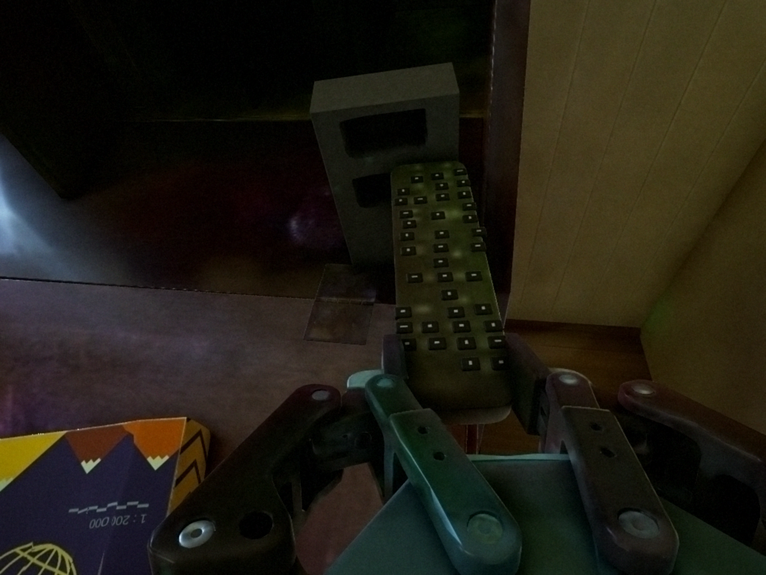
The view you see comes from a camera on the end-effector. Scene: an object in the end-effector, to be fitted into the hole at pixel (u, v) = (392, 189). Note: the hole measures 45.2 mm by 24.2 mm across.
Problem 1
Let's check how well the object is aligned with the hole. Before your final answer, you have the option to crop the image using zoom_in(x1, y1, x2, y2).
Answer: zoom_in(240, 30, 630, 420)
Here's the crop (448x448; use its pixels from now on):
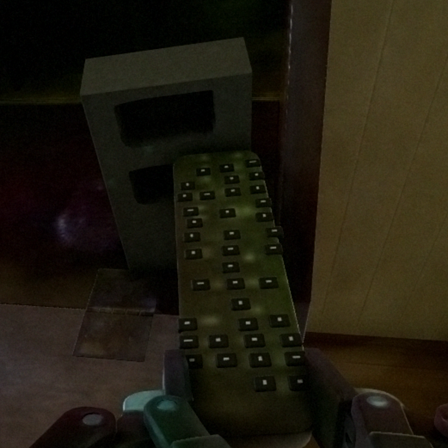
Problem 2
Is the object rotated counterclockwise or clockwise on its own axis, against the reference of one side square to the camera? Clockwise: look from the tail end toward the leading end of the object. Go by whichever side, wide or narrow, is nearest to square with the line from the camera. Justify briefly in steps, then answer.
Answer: Across its leading end, its midline runs from (180, 169) to (249, 163)
Square to the camera, that would run from (180, 172) to (249, 160)
So it's rolled about 5° clockwise
=> clockwise
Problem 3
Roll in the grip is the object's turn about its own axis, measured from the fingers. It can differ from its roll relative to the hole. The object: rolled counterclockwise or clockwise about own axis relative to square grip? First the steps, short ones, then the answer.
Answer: Across its leading end, its midline runs from (180, 169) to (249, 163)
Square in the fingers, that would run from (180, 166) to (249, 166)
So it's rolled about 7° counterclockwise
=> counterclockwise
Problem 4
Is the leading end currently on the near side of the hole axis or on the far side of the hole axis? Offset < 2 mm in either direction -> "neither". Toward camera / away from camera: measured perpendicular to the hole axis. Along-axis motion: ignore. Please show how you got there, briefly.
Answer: Leading end at (214, 166), hole at (175, 183)
Gap along the axis ≈ 2.1 mm
Pushed straight in, it lands at (214, 163)
Its miss has a component of 14.8 px to the near side
Scale that way ≈ 1.6 px/mm
Offset = 14.8 / 1.6 = 9.2 mm
=> near side
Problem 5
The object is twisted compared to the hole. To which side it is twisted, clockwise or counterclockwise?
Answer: Clockwise
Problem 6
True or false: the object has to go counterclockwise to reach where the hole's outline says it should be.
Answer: True.
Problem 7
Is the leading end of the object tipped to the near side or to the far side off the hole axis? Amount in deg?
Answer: far side, 1°
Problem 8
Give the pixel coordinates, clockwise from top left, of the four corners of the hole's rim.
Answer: (127, 169), (217, 158), (219, 196), (136, 205)
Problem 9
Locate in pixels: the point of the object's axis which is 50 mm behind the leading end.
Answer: (224, 237)
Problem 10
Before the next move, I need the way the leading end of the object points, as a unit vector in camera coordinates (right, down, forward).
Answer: [-0.02, -0.78, 0.63]
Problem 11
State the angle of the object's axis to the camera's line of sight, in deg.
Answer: 37°
